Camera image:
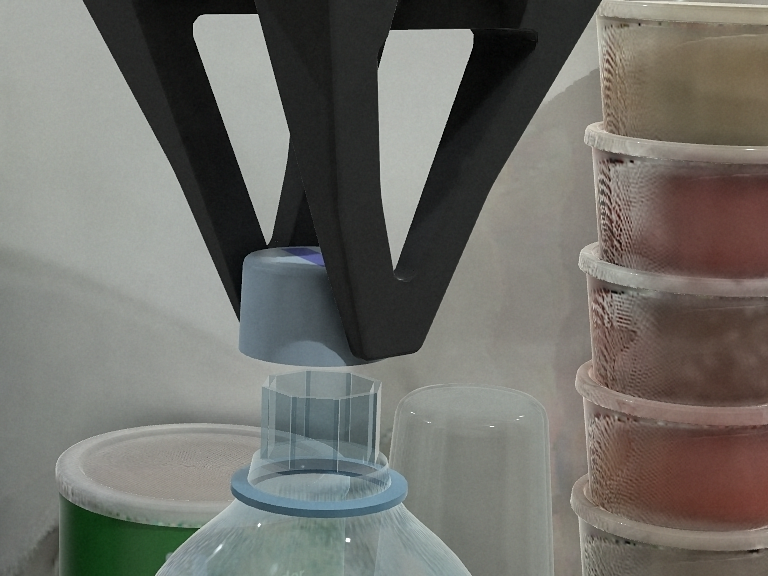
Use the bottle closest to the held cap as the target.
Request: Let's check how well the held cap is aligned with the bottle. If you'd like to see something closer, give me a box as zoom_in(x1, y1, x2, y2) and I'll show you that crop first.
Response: zoom_in(220, 220, 430, 430)
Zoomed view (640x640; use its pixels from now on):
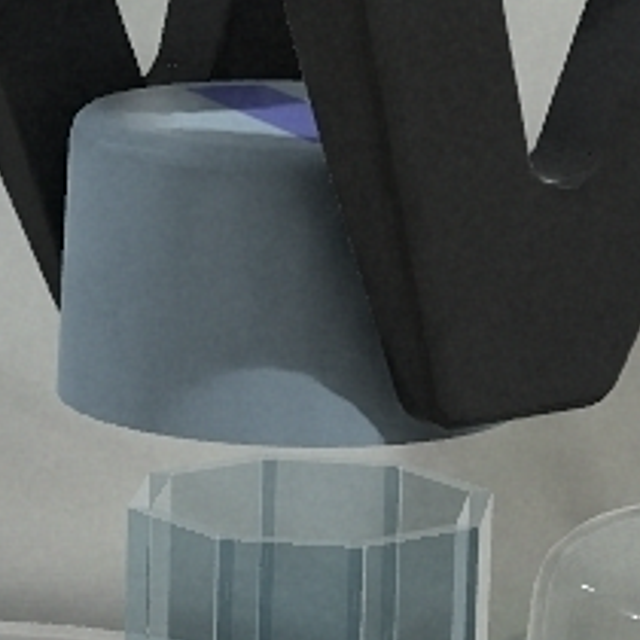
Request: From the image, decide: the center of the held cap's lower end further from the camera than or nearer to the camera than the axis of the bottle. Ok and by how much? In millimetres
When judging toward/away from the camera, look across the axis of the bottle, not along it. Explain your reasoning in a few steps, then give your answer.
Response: Lower end at [291, 395], bottle at [311, 499]
Gap along the axis ≈ 5.4 mm
Pushed straight on, it lands at [288, 481]
Its miss has a component of 17.0 px further from the camera
Scale that way ≈ 4.14 px/mm
Offset = 17.0 / 4.14 = 4.1 mm
Final answer: Further, 4.1 mm
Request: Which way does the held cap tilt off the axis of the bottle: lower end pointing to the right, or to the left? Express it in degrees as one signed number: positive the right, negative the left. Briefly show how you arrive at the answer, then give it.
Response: Lower end at [291, 395]
10 mm back along its center line: [296, 233]
If it were straight, that would be at [295, 234]
The difference has a component of 0.7 px to the right
At about 16.51 px/mm, that's 0.7 / 16.51 = 0.0 mm
Its tail end leans asin(0.0 / 10) = 0° that way
Final answer: 0
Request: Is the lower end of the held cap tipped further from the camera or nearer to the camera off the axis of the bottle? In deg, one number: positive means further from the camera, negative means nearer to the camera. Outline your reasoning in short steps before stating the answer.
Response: Lower end at [291, 395]
10 mm back along its center line: [296, 233]
If it were straight, that would be at [295, 234]
The difference has a component of 0.7 px further from the camera
At about 3.4 px/mm, that's 0.7 / 3.4 = 0.2 mm
Its tail end leans asin(0.2 / 10) = 1° that way, so its lower end points nearer to the camera
Final answer: -1
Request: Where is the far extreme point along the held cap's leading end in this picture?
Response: [292, 346]
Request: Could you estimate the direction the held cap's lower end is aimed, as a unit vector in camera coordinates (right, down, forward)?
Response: [-0.04, 0.98, 0.18]
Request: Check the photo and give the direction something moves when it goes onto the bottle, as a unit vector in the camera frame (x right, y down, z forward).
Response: [-0.03, 0.98, 0.20]
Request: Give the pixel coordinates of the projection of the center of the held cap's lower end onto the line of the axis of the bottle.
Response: [314, 411]
